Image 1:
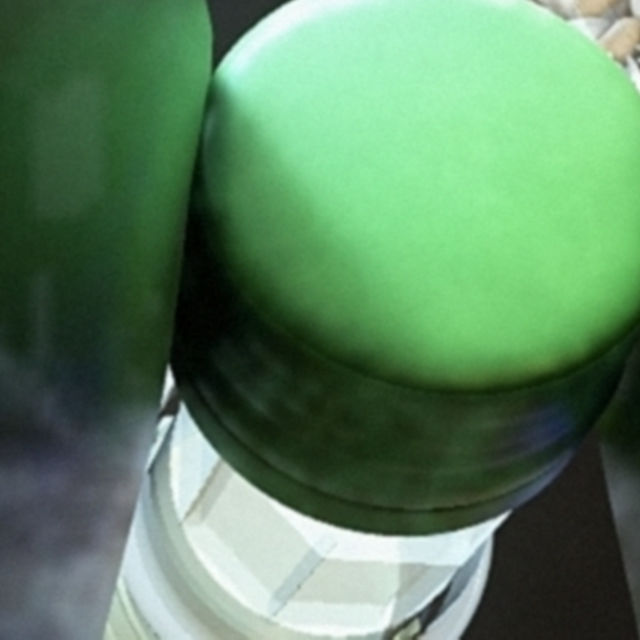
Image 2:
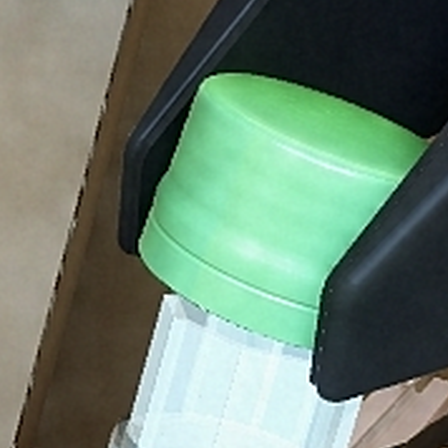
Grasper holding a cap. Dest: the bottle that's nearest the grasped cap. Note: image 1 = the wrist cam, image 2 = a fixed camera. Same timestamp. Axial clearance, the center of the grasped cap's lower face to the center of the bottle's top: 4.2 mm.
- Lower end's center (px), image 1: (386, 317)
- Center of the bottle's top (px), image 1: (384, 394)
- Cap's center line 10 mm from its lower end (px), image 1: (418, 228)
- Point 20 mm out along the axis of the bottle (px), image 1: (502, 237)
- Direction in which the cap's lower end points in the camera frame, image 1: [-0.14, 0.61, 0.78]
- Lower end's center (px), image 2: (271, 290)
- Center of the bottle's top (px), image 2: (267, 328)
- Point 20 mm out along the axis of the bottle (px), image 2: (326, 123)
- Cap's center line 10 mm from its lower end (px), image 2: (309, 191)
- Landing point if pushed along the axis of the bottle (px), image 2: (258, 333)
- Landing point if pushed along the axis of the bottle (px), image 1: (365, 347)

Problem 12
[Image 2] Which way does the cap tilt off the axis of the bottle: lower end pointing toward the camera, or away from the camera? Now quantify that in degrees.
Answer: 6 degrees away

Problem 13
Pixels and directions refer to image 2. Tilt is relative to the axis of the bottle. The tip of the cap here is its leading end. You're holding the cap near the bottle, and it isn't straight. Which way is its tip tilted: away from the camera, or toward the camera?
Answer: away

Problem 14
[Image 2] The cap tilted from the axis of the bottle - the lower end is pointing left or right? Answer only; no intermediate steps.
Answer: Left

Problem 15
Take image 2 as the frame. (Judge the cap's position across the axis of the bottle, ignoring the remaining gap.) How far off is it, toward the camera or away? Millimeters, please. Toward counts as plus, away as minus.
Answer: +3.0 mm

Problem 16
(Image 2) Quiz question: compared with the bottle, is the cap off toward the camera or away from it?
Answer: Toward it

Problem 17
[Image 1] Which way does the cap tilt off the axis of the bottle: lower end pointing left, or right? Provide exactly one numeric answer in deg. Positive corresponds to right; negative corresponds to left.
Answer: 7

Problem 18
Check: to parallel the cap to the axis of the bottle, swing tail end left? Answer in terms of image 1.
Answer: No
